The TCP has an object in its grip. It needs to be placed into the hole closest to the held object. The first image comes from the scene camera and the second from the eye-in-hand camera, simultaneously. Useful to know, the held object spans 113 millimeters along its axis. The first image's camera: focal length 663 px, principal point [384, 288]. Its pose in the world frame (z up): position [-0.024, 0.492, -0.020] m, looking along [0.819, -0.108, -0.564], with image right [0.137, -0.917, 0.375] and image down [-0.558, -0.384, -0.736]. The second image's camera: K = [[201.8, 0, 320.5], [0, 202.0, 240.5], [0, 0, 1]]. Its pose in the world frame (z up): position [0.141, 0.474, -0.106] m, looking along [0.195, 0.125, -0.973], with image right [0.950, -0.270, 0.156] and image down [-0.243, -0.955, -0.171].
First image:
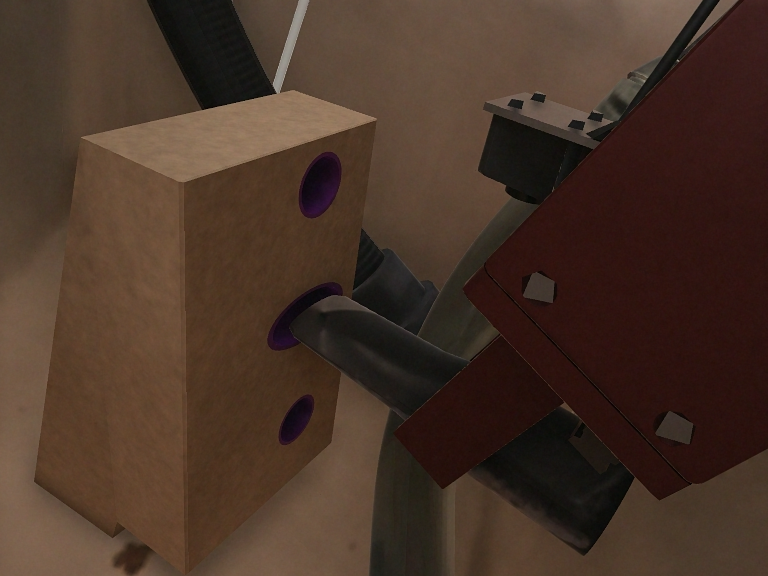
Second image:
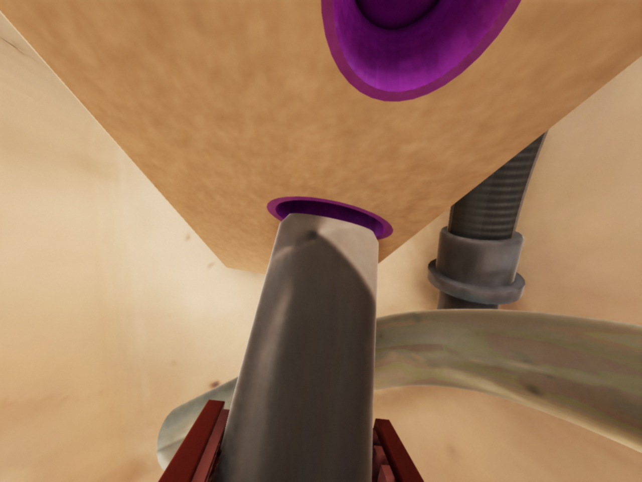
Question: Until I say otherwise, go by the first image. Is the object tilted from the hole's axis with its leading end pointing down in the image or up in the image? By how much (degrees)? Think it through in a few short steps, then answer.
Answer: Leading end at [314, 311]
50 mm back along its center line: [432, 388]
If it were straight, that would be at [437, 373]
The difference has a component of 15.2 px down in the image
At about 3.12 px/mm, that's 15.2 / 3.12 = 4.9 mm
Its tail end leans asin(4.9 / 50) = 6° that way, so its leading end points up in the image
Final answer: up, 6°
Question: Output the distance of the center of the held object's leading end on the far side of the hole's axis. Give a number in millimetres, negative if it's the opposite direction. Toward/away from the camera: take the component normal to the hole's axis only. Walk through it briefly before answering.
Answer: The first image: leading end at [314, 311], hole at [307, 315]
The second image: leading end at [331, 223], hole at [331, 221]
Let g be the gap along the axis, d the offset away from the first image's camera, and s the offset downward in the first image
s ≈ -2.3 mm
In the first image it looks 1.4 mm out along the axis: 0.88 g + 0.48 d = 1.4
In the second image it looks 0.3 mm across the axis (right is positive): 0.69 d - 0.73 s = 0.3
Solving: g = 2.7 mm, d = -2.0 mm
Final answer: -2.0
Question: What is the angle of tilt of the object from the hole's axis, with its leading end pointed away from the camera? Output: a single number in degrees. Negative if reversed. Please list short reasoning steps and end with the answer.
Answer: If it were straight, the object would be seen about 62° from end-on
It's seen about 66° from end-on
Its tail end leans 66 - 62 = 4° away from the camera, so its leading end points towards the camera
Final answer: -4
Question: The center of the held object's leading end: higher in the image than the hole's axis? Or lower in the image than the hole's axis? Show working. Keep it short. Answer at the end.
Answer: Leading end at [314, 311], hole at [307, 315]
Gap along the axis ≈ 2.7 mm
Pushed straight in, it lands at [308, 308]
Its miss has a component of 6.5 px up in the image
Scale that way ≈ 2.84 px/mm
Offset = 6.5 / 2.84 = 2.3 mm
Final answer: higher
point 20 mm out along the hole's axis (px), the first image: [353, 338]
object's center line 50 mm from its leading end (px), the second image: [302, 418]
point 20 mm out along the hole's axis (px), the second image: [323, 280]
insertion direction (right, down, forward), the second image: [0.14, -0.89, 0.44]
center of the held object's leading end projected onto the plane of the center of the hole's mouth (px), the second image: [332, 216]
